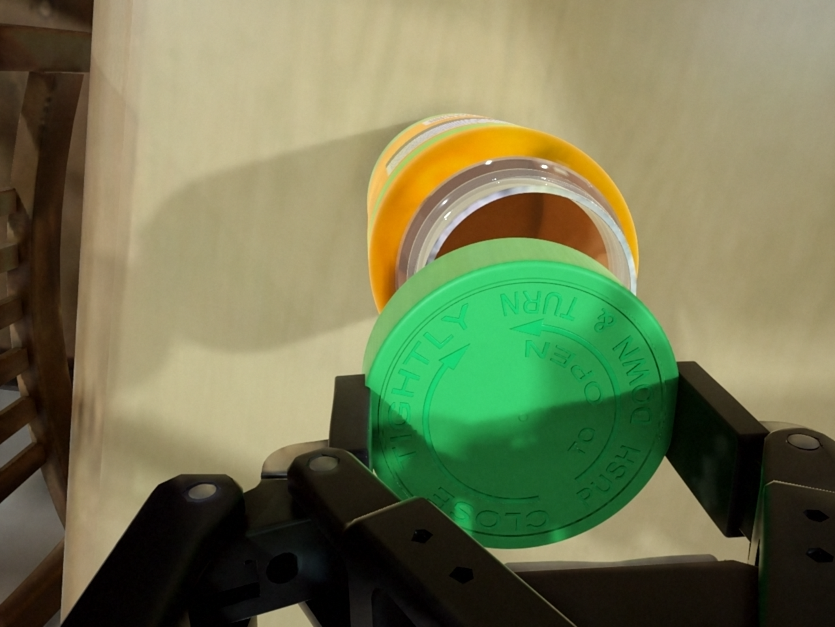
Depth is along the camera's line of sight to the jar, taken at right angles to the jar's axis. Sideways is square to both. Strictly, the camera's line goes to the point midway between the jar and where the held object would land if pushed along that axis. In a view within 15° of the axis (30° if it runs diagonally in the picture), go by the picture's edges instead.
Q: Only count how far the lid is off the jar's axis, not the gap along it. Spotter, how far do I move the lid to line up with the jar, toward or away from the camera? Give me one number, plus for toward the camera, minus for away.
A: +3.4 mm
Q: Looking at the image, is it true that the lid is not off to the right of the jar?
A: Yes
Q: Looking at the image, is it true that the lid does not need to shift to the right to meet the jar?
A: No
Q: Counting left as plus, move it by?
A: -15.6 mm
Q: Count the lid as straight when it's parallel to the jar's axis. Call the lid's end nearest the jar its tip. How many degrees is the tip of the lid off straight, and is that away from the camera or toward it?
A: 2°, toward the camera
